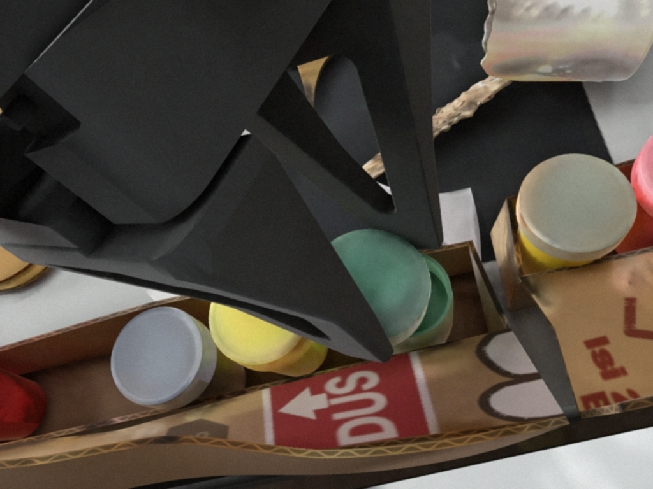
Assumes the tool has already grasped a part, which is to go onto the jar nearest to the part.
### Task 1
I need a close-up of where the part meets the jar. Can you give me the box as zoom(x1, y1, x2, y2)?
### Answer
zoom(200, 140, 490, 430)
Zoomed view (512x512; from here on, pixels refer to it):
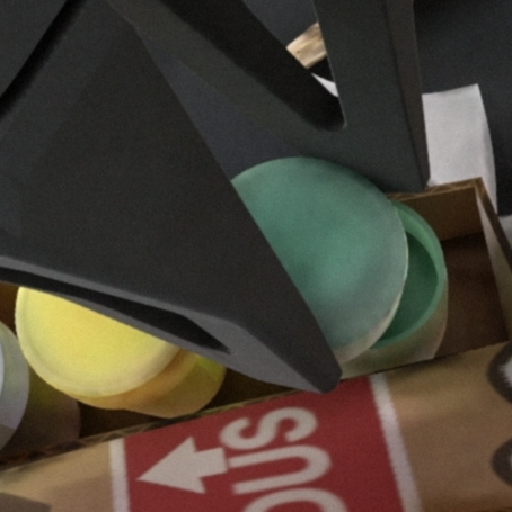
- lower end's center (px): [299, 273]
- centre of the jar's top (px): [362, 269]
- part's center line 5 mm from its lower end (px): [299, 260]
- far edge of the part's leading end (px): [270, 185]
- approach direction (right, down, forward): [0.19, 0.36, 0.91]
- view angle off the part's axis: 22 degrees
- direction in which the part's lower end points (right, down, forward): [0.06, 0.45, 0.89]
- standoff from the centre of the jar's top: 0.0085 m
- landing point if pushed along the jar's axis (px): [305, 288]
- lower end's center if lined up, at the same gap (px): [358, 253]
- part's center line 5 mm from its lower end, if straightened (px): [295, 263]
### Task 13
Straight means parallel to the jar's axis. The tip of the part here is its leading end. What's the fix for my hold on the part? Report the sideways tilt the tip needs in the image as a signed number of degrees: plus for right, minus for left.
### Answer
9°
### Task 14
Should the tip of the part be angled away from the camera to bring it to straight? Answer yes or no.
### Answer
yes
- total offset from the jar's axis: 0.0093 m
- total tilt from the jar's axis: 9 degrees
